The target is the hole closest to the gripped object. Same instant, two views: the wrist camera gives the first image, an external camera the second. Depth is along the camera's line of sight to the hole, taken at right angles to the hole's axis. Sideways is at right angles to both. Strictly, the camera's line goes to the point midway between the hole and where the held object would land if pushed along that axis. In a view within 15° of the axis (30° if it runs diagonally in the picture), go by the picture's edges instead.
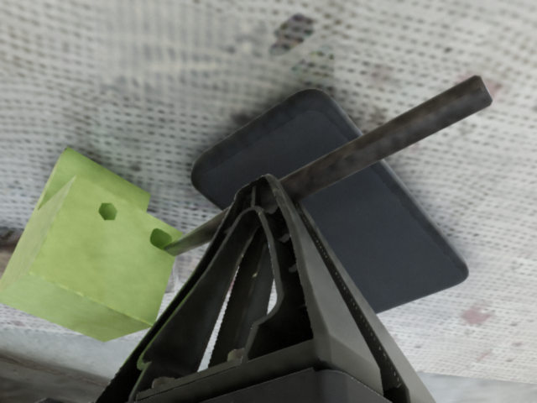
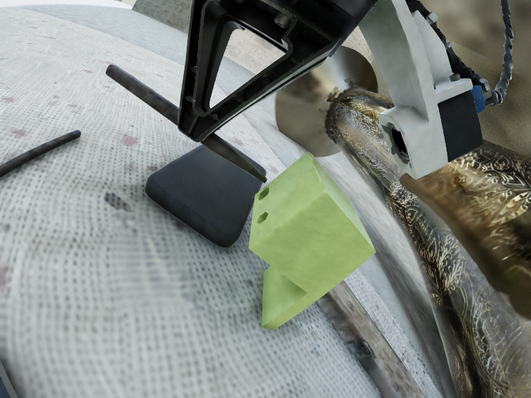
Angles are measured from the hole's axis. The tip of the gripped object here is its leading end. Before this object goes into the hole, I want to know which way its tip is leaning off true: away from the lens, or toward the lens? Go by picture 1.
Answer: Toward the lens

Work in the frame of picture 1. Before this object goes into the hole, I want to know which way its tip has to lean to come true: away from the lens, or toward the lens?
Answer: Away from the lens

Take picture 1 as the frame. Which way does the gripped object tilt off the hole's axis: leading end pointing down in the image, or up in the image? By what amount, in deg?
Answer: 0°

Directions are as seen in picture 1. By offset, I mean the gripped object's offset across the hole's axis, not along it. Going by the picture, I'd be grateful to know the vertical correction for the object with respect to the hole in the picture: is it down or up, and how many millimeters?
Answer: Up, 5.2 mm
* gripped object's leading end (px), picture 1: (169, 251)
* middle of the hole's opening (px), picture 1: (161, 239)
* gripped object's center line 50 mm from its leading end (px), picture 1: (283, 192)
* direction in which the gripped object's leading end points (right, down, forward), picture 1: [-0.78, 0.40, 0.47]
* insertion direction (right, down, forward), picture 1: [-0.66, 0.33, 0.67]
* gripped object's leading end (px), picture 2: (266, 180)
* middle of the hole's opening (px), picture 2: (263, 193)
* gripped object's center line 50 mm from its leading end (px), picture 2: (186, 122)
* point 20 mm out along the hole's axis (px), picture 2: (234, 166)
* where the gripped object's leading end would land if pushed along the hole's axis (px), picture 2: (270, 185)
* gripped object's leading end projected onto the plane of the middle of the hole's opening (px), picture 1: (164, 254)
